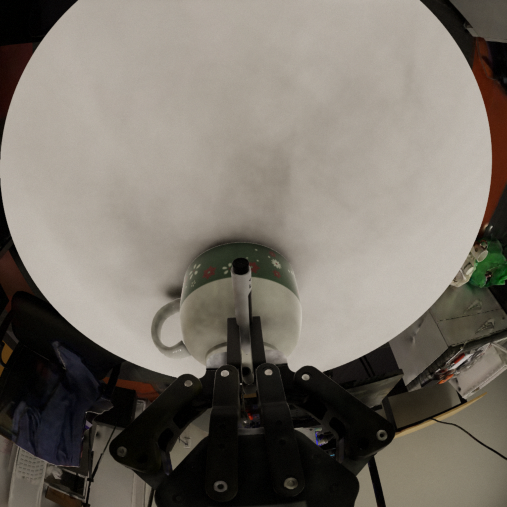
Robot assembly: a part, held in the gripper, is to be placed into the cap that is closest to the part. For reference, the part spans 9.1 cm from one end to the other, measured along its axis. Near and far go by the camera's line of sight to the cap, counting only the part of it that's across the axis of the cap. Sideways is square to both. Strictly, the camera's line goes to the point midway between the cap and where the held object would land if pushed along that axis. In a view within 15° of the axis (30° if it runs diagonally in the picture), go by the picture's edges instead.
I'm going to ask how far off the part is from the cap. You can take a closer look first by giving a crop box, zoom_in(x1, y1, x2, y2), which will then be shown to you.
zoom_in(200, 300, 300, 400)
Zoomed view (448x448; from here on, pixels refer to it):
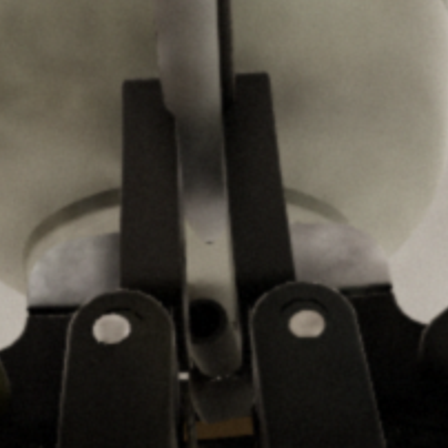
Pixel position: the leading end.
(209,242)
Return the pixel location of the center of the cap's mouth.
(201,320)
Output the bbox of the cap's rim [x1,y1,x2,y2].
[182, 303, 220, 338]
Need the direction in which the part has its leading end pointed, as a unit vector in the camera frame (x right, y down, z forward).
[0.01, 0.77, 0.63]
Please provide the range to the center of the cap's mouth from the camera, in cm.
22.6 cm
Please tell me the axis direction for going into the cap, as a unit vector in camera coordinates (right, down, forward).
[0.18, 0.76, 0.62]
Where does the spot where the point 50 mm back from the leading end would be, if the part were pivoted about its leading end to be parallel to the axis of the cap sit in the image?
(135,68)
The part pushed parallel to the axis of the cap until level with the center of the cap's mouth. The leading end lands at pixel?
(244,322)
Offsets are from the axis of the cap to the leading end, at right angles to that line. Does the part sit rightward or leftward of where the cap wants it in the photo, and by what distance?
Rightward, 7 mm
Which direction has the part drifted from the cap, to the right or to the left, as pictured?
It has drifted to the right.
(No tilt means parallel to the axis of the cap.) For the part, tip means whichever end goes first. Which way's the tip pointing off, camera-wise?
Away from the camera.
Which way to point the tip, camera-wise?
Toward the camera.
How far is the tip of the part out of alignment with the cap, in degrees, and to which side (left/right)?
9 degrees, left
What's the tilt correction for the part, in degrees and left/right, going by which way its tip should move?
9° right
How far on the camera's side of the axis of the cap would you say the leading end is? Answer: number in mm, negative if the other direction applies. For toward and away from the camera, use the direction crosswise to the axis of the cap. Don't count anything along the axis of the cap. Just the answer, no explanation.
+4
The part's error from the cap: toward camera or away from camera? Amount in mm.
Toward camera, 4 mm.
